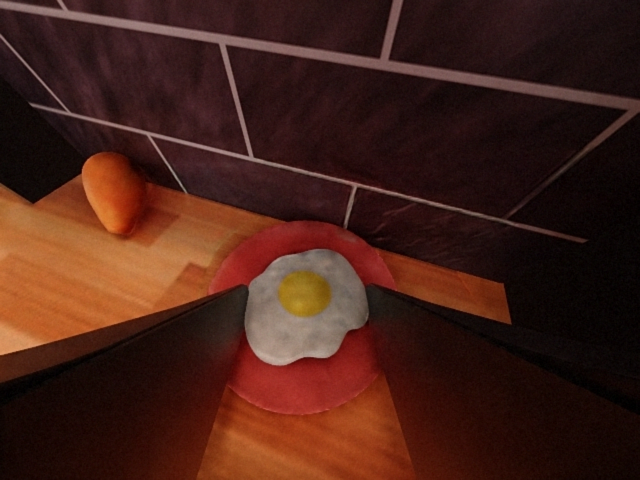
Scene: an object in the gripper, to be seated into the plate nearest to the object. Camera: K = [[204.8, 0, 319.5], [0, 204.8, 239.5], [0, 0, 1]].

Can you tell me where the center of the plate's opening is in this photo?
[306, 293]

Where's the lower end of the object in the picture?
[305, 298]

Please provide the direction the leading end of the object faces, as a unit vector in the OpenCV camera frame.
[-0.04, 0.67, 0.74]

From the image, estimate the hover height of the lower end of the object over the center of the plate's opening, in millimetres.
4.6 mm

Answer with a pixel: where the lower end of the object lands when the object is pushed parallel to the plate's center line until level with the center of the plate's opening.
[306, 301]

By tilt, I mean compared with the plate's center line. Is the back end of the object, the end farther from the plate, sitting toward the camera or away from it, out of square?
Away from it

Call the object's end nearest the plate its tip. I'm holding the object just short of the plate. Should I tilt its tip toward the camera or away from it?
Away from the camera.

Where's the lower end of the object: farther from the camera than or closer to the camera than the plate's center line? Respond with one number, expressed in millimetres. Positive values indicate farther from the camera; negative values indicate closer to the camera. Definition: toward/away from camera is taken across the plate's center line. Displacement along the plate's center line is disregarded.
-4.0

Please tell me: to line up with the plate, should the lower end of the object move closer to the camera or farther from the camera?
Farther

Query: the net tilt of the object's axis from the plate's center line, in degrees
8°
